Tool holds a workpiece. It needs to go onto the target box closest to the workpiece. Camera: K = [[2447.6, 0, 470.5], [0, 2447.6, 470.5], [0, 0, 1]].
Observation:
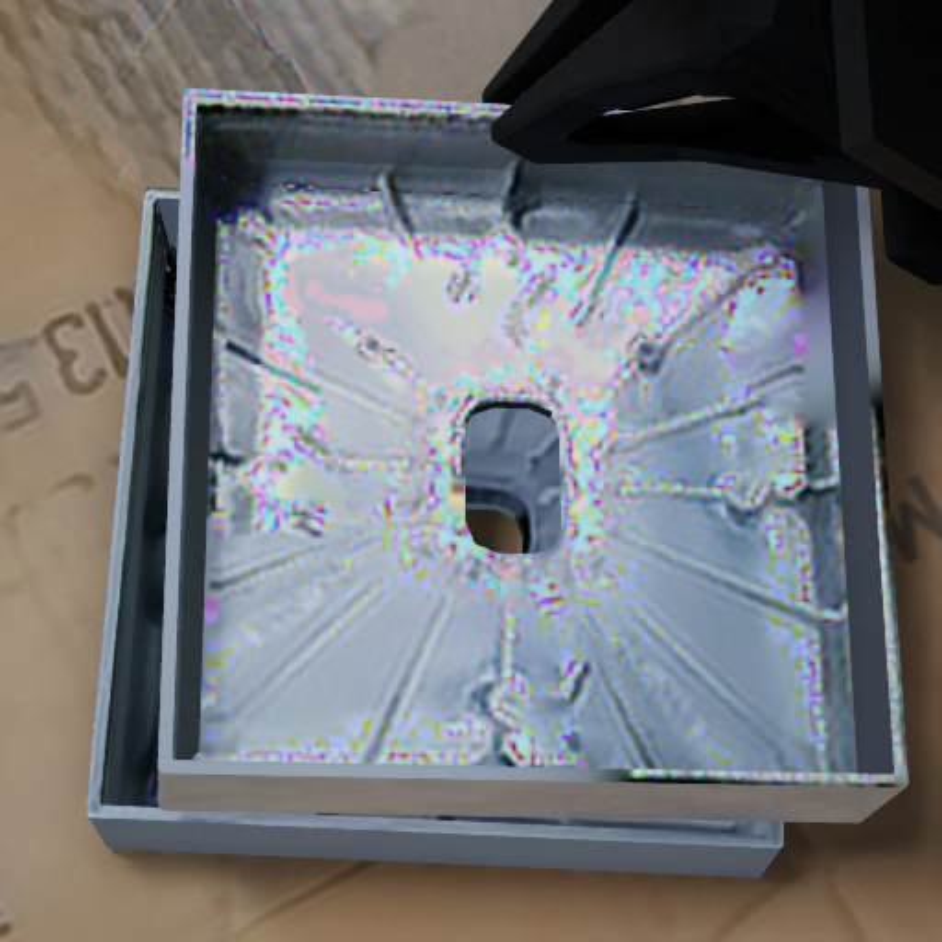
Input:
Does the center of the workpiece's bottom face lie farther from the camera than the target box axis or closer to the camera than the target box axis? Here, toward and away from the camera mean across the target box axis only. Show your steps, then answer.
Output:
Lower end at [512, 483], target box at [450, 502]
Gap along the axis ≈ 8.1 mm
Pushed straight on, it lands at [510, 496]
Its miss has a component of 10.9 px farther from the camera
Scale that way ≈ 4.81 px/mm
Offset = 10.9 / 4.81 = 2.3 mm
Final answer: farther

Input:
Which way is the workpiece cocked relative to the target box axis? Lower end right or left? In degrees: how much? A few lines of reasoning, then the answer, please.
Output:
Lower end at [512, 483]
30 mm back along its center line: [531, 428]
If it were straight, that would be at [518, 428]
The difference has a component of 13.2 px right
At about 5.49 px/mm, that's 13.2 / 5.49 = 2.4 mm
Its top leans asin(2.4 / 30) = 5° that way, so its lower end points left
Final answer: 5° left

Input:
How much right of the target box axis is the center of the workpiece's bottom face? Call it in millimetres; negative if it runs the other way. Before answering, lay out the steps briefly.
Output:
Lower end at [512, 483], target box at [450, 502]
Gap along the axis ≈ 8.1 mm
Pushed straight on, it lands at [510, 496]
Its miss has a component of 59.3 px right
Scale that way ≈ 5.09 px/mm
Offset = 59.3 / 5.09 = 11.7 mm
Final answer: 11.7

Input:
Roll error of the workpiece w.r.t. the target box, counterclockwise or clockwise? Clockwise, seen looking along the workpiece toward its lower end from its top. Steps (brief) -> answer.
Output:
Across its lower end, its midline runs from [171, 473] to [843, 493]
Matched to the target box, that would run from [172, 458] to [843, 507]
So it's rolled about 3° counterclockwise
Final answer: counterclockwise
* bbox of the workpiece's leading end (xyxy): [158, 164, 863, 823]
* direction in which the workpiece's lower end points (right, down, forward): [-0.10, 0.34, 0.94]
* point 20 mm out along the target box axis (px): [452, 468]
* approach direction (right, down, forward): [-0.02, 0.34, 0.94]
